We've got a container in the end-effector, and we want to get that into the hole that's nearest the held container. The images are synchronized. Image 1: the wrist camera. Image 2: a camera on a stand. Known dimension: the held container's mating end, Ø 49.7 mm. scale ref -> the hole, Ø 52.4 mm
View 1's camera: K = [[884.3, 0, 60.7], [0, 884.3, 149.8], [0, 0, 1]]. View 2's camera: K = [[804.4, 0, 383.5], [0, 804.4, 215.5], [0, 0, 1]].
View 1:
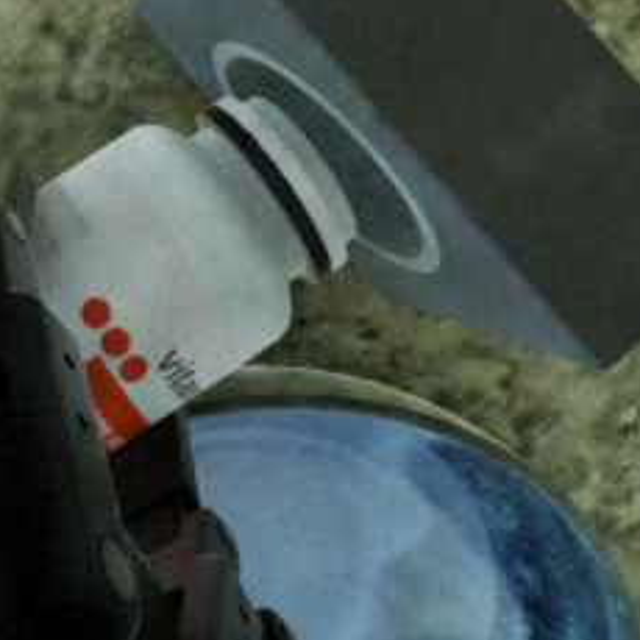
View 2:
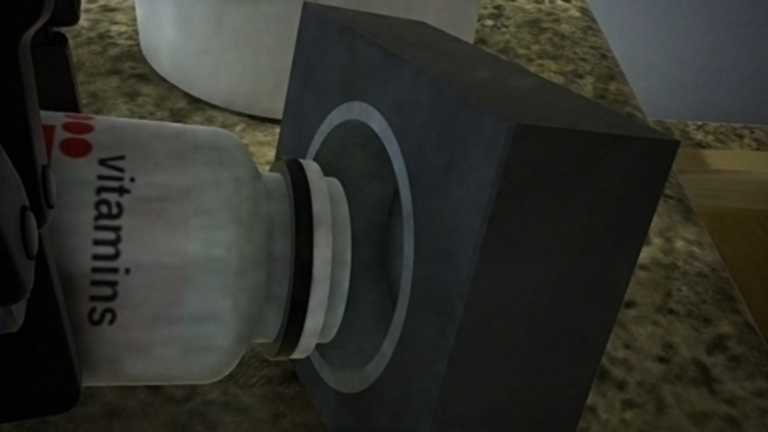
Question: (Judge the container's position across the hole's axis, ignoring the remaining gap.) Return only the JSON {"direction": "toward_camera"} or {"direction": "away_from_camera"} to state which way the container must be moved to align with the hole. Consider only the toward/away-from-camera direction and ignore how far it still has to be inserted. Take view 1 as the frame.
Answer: {"direction": "toward_camera"}
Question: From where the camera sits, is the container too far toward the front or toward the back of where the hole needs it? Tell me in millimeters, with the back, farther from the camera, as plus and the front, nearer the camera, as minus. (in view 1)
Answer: +3.1 mm
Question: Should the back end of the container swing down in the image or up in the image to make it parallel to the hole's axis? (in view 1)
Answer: Down
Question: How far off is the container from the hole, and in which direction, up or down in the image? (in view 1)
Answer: 0.8 mm up
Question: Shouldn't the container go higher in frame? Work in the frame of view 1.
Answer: No
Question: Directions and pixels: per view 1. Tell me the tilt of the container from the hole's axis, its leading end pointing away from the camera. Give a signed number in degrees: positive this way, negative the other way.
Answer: -1
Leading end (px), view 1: (301, 167)
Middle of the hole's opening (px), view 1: (317, 157)
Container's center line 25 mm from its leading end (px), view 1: (197, 236)
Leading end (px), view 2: (326, 259)
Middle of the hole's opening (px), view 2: (342, 245)
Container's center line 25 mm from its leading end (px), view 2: (203, 254)
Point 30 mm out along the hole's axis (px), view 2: (198, 242)
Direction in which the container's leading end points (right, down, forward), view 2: [0.94, 0.06, 0.33]
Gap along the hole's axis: 2.9 mm
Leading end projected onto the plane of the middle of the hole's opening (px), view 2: (339, 259)
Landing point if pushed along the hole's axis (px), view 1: (311, 157)
